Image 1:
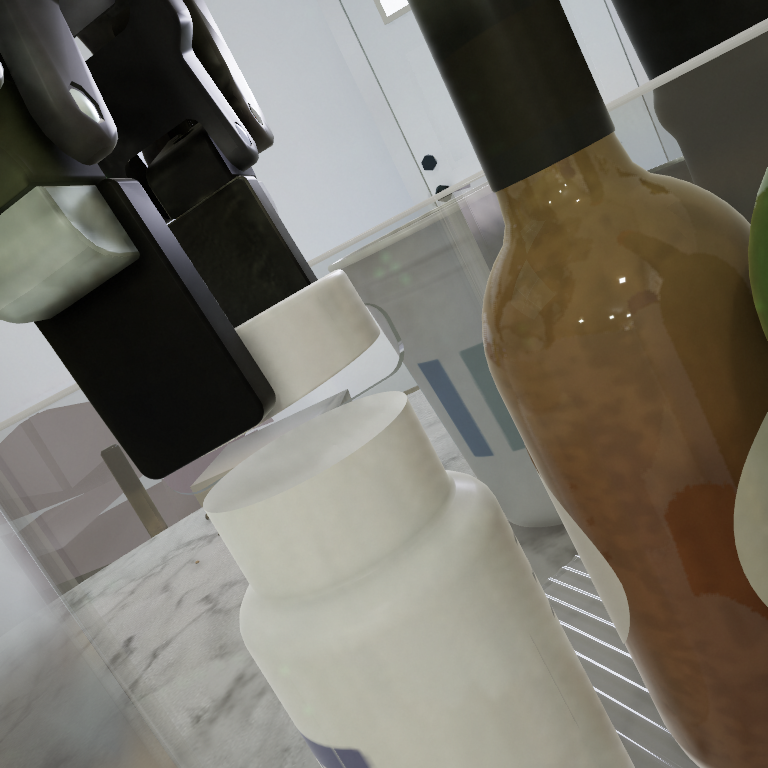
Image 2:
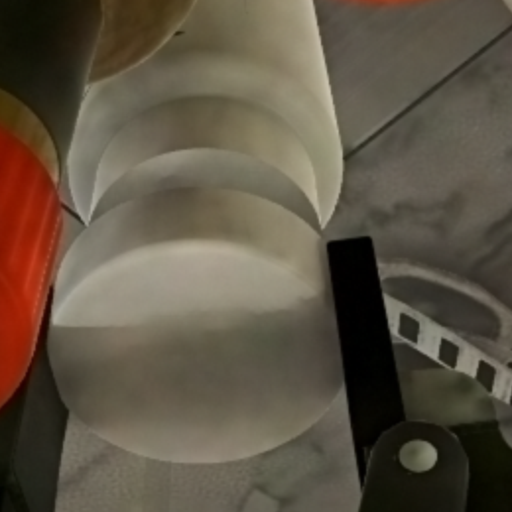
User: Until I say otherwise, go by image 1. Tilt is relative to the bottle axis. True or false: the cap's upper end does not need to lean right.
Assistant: false
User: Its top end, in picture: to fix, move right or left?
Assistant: right
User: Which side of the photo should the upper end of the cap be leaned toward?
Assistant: The right.
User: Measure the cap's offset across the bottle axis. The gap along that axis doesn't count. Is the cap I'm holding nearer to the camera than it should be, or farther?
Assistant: It's farther than it should be.
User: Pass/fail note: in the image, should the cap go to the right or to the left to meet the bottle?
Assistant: To the right
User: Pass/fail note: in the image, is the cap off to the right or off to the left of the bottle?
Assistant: Off to the left
